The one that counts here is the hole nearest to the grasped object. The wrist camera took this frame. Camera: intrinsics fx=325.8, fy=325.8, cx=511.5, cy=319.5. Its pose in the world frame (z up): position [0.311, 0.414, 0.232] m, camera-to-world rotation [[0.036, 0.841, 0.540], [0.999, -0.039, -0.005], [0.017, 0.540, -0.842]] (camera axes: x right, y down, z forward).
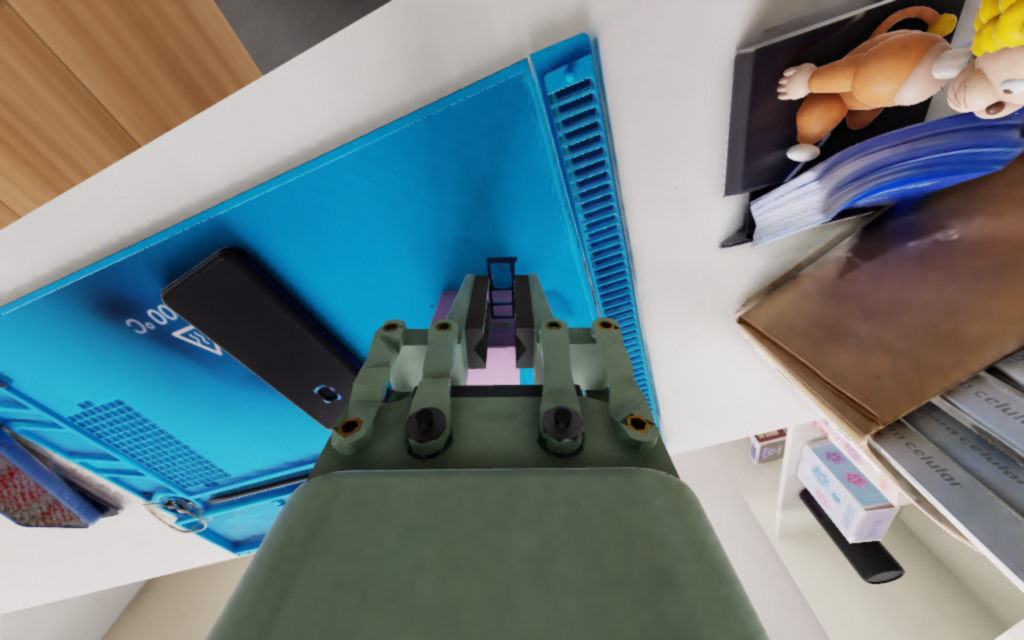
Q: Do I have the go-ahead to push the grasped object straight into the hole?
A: Not yet. Tilt the grasped object's rear end 3.8° farther from the camera, pivoting on its leading end. Shift the grasped object 5 mm left and 2 mm farther from the camera. Then slide it straight in.
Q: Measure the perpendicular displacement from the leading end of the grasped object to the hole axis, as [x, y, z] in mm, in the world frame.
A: [0.0, -5.1, -2.2]
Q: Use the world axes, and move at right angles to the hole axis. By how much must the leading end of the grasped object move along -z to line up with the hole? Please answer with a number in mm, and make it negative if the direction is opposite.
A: 2
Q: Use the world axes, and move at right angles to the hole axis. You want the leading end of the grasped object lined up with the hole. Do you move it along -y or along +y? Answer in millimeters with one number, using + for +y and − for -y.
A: -5
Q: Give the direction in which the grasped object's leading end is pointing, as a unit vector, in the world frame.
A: [1.00, 0.00, -0.07]
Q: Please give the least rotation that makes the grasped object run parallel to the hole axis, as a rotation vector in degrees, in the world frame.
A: [0, -4, 0]
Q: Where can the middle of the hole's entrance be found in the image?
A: (495, 325)
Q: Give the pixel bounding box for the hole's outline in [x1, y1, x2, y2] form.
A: [480, 322, 509, 327]
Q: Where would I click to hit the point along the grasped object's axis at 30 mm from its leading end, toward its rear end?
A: (500, 271)
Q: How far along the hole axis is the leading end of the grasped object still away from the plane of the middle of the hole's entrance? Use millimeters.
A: 6 mm
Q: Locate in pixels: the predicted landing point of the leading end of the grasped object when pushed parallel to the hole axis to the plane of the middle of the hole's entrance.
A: (503, 326)
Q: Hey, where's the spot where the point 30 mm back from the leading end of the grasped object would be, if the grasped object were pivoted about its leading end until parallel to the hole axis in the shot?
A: (500, 269)
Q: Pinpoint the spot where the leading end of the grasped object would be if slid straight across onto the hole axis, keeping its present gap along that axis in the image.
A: (494, 316)
